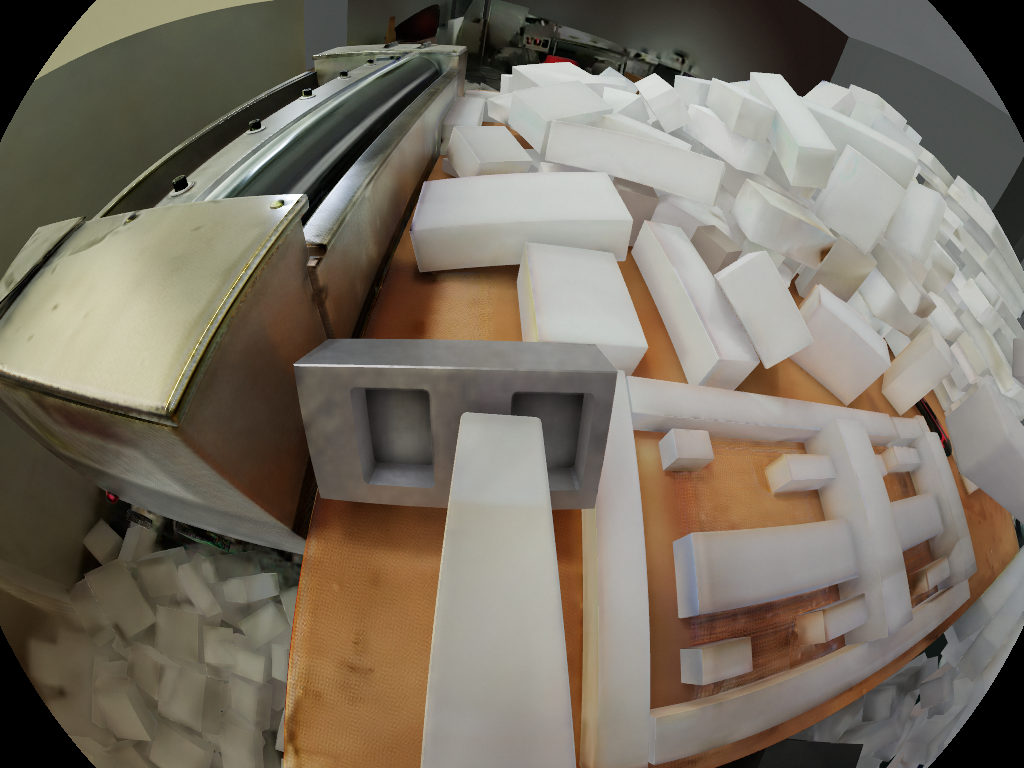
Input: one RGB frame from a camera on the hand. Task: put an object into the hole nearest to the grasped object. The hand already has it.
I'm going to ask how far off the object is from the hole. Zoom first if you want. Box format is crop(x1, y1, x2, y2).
crop(300, 268, 800, 768)
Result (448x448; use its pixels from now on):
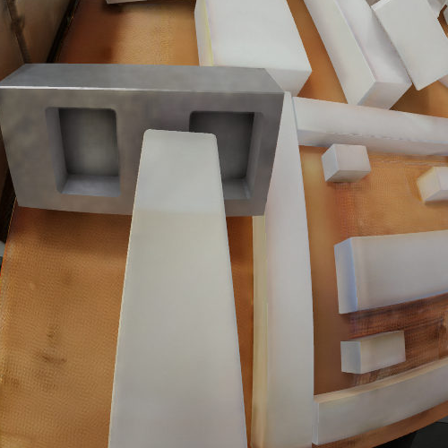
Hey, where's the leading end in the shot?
(176, 169)
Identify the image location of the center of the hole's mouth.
(223, 158)
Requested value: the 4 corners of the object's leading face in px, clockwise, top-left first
(145, 127), (216, 132), (203, 203), (143, 200)
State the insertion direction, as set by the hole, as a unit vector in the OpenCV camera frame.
[-0.03, -0.37, 0.93]
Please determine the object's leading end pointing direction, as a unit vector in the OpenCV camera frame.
[-0.01, -0.53, 0.85]
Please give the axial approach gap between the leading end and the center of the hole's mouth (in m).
0.014
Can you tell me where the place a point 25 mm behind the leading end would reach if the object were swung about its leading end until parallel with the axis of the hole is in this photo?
(177, 204)
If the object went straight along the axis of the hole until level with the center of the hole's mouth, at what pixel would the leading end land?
(176, 154)
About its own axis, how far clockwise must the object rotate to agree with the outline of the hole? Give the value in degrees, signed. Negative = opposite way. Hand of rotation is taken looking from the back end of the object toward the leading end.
-3
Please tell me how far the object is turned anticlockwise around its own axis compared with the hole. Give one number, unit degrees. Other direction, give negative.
-3
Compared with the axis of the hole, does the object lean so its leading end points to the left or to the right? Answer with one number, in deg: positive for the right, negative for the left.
2
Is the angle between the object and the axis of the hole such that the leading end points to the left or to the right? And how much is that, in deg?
2 degrees right
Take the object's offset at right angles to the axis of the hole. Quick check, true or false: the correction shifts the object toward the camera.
False
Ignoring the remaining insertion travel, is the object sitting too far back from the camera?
No.
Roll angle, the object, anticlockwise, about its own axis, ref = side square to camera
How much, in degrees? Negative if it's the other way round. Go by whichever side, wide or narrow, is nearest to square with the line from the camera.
-3
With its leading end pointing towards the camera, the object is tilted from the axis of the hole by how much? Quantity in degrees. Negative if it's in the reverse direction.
10
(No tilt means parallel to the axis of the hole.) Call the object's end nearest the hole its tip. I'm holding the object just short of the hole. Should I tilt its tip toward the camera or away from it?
Away from the camera.
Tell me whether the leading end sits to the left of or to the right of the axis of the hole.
Left
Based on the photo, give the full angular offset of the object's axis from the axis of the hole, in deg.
11
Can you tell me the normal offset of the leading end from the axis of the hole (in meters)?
0.023
